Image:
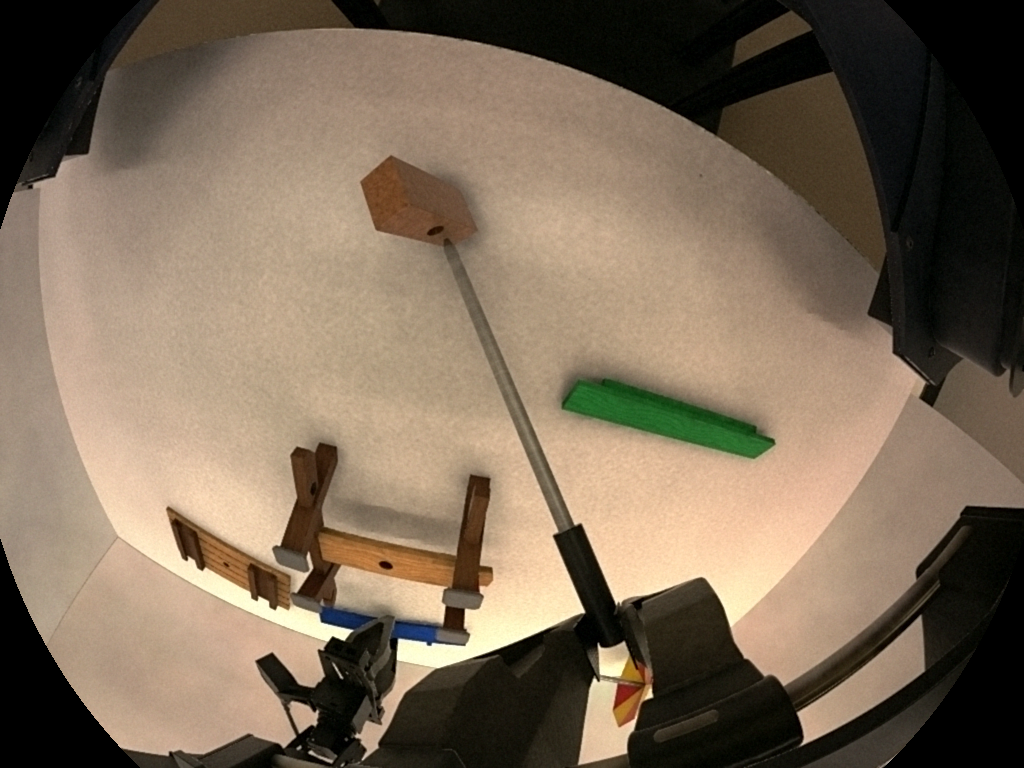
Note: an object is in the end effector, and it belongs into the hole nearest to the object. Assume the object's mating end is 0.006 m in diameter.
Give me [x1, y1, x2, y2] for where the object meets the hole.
[380, 210, 480, 310]
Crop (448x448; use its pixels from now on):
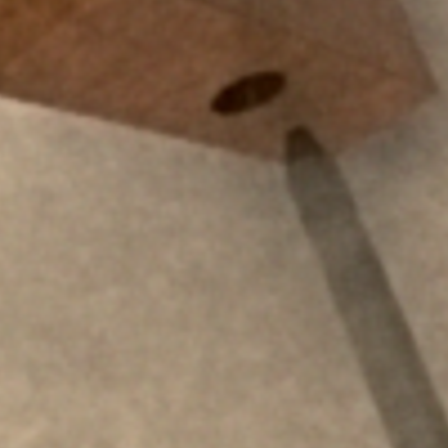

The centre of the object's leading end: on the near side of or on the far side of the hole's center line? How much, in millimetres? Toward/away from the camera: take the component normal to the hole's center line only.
9 mm to the far side

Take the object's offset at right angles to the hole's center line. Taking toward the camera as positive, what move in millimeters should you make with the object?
9 mm

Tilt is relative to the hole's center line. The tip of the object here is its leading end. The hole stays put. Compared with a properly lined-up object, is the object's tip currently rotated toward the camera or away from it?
The tip is rotated 21° away from the camera.
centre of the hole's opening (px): (248, 93)
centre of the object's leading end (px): (295, 133)
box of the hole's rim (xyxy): [209, 70, 287, 115]
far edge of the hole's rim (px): (255, 108)
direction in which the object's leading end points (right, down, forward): [-0.37, -0.87, 0.34]
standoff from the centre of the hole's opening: 2 mm
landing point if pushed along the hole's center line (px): (288, 116)
